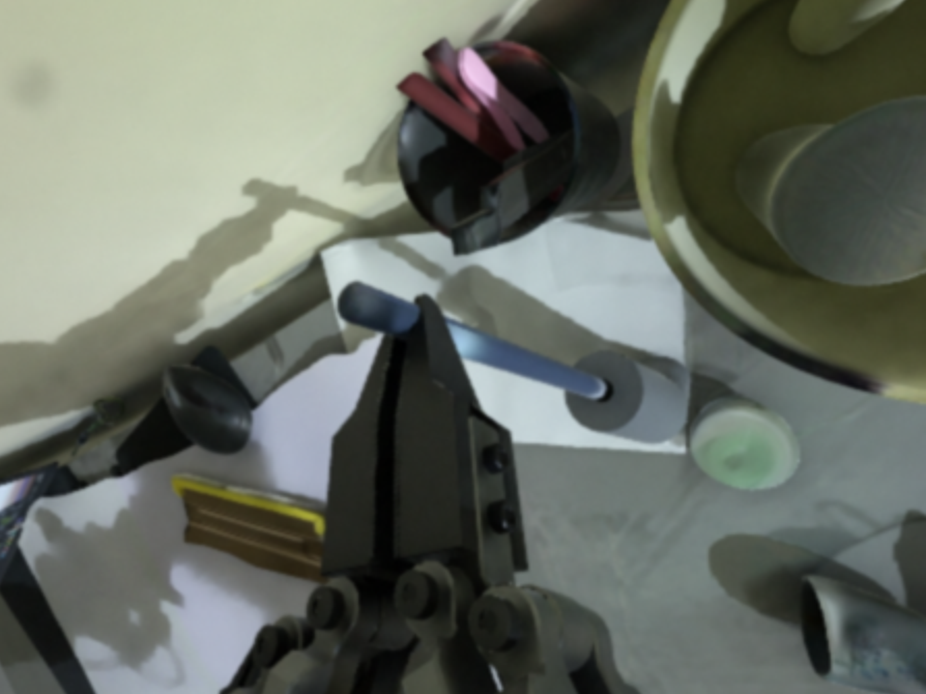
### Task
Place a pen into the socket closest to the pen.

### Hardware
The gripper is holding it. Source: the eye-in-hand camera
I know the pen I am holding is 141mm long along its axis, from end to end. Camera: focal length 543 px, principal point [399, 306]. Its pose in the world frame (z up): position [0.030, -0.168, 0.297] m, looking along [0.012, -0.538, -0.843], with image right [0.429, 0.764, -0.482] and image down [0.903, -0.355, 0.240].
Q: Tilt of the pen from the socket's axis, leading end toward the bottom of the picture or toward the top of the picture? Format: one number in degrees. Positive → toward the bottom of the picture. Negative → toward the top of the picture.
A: -0.3

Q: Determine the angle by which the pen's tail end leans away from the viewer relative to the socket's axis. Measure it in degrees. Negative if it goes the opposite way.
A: -4.7

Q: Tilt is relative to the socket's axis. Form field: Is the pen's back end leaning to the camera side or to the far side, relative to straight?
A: The back end leans 4.7° to the camera side.

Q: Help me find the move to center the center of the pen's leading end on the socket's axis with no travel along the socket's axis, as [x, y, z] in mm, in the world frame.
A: [0.1, 0.0, 0.1]

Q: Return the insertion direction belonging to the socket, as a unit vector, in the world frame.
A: [0.53, 0.05, -0.84]

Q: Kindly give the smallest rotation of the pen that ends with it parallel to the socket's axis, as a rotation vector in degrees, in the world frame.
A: [3, -3, 2]

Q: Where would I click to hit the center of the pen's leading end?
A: [595, 387]

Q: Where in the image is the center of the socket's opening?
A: [601, 390]

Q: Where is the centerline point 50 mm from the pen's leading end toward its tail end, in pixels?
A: [541, 368]

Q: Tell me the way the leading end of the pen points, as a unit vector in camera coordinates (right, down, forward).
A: [0.62, 0.24, 0.75]

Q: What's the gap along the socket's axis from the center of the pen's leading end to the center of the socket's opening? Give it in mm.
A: 5.7 mm

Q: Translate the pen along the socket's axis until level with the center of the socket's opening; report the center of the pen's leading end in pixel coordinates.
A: [601, 390]

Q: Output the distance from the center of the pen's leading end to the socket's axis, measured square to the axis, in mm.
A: 0.1 mm
